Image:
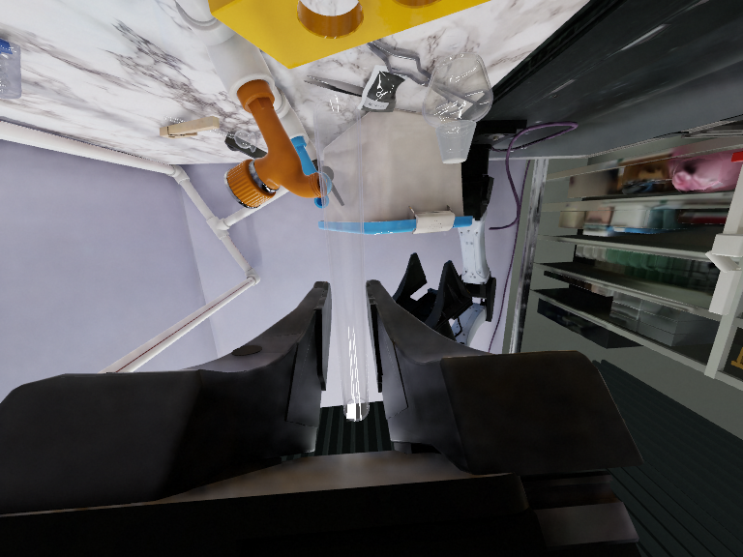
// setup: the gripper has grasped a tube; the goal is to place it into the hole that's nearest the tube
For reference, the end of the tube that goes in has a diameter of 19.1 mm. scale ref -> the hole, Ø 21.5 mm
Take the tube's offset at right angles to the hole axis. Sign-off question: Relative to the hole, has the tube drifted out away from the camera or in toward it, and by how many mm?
Out away from the camera, 10.4 mm

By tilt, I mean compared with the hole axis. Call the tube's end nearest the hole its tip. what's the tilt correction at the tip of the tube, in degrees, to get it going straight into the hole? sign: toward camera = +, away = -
-15°

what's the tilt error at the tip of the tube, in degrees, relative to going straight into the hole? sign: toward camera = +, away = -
+15°
